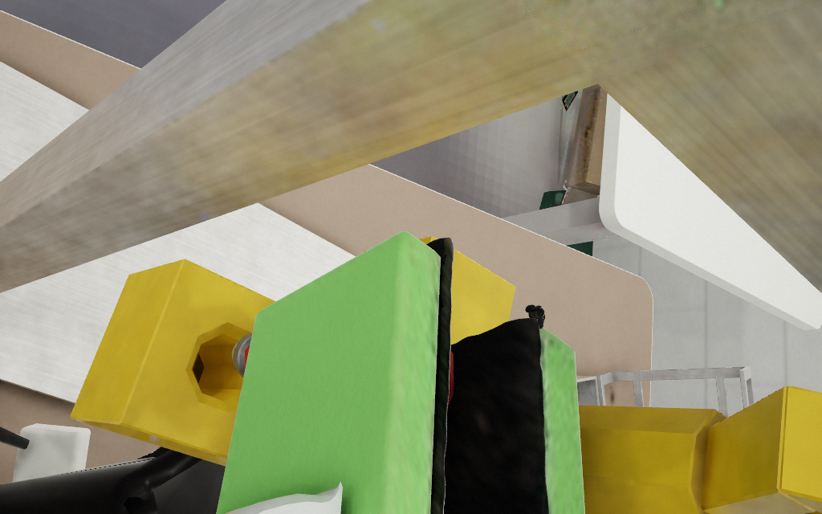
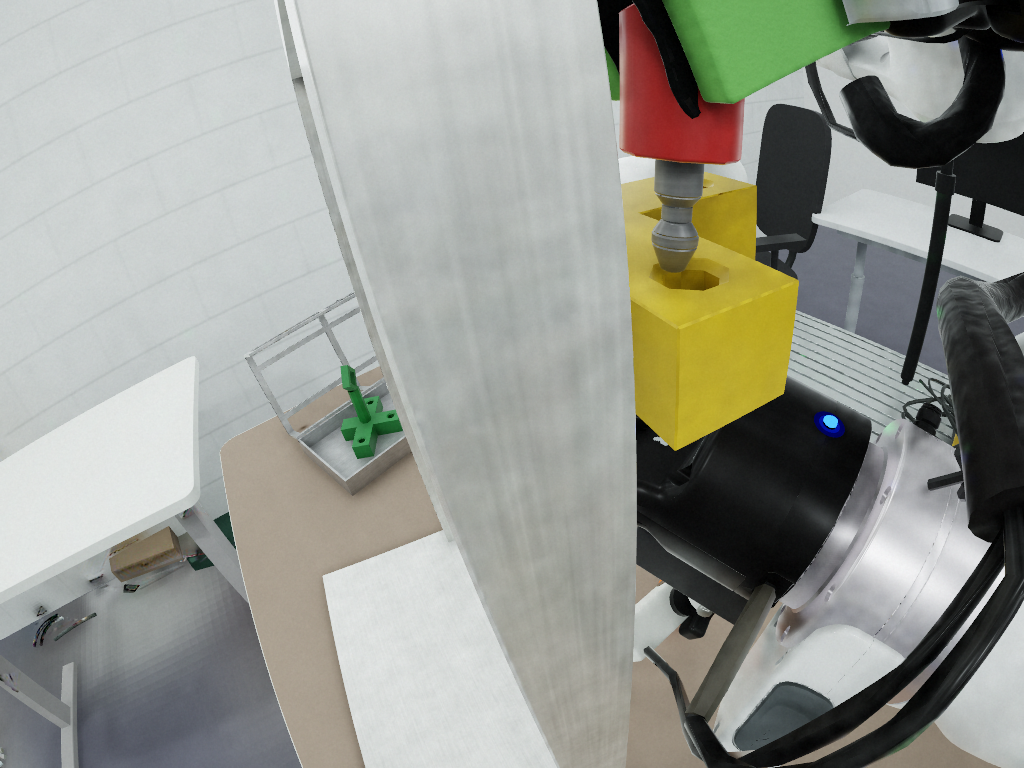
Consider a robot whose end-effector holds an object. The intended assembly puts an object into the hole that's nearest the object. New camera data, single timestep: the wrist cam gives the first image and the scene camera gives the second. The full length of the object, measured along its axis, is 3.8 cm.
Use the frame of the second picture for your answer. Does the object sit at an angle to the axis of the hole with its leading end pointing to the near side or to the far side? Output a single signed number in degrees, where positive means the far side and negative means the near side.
-6

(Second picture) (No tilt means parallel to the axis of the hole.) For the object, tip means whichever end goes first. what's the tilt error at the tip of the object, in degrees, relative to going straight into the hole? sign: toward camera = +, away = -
+6°

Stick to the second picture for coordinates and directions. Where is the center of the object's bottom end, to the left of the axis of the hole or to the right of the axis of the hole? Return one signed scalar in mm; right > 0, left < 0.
-2.7

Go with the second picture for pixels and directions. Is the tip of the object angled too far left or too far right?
Too far left
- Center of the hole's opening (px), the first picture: (228,367)
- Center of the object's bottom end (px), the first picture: (243,352)
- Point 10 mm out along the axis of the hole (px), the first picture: (263,366)
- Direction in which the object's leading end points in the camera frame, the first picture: [-0.61, -0.02, 0.79]
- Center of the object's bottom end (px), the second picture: (672,269)
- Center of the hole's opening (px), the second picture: (689,272)
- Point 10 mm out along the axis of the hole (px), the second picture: (688,209)
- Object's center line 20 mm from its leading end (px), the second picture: (680,135)
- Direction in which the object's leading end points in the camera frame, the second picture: [0.03, 0.85, 0.52]
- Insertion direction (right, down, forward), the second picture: [0.17, 0.81, 0.56]
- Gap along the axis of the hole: 0.8 mm
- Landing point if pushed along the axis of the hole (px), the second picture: (672,274)
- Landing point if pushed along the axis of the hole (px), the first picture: (240,353)
